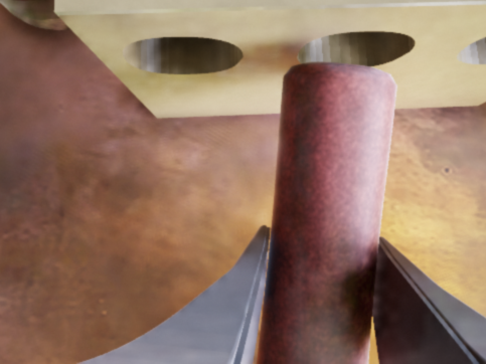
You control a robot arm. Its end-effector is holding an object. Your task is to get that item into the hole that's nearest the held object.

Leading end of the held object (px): (340,66)
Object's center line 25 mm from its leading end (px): (331,152)
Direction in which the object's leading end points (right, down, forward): [0.09, -1.00, -0.03]
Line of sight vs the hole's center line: 70.5 degrees
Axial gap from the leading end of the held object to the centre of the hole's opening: 5.9 mm
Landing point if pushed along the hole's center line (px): (338,47)
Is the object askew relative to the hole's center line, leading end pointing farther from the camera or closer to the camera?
Closer
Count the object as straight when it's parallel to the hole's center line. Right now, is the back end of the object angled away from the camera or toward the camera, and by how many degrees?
Away from the camera, 11.6 degrees
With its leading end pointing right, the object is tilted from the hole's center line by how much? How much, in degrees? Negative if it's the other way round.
10.5
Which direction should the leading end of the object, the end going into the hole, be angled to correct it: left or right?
left
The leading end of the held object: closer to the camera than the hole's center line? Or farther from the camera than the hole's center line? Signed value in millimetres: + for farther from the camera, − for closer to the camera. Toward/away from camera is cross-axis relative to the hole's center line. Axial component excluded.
-5.7
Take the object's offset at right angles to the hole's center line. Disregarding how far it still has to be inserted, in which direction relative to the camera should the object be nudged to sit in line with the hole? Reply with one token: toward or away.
away
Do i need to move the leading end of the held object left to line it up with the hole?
No
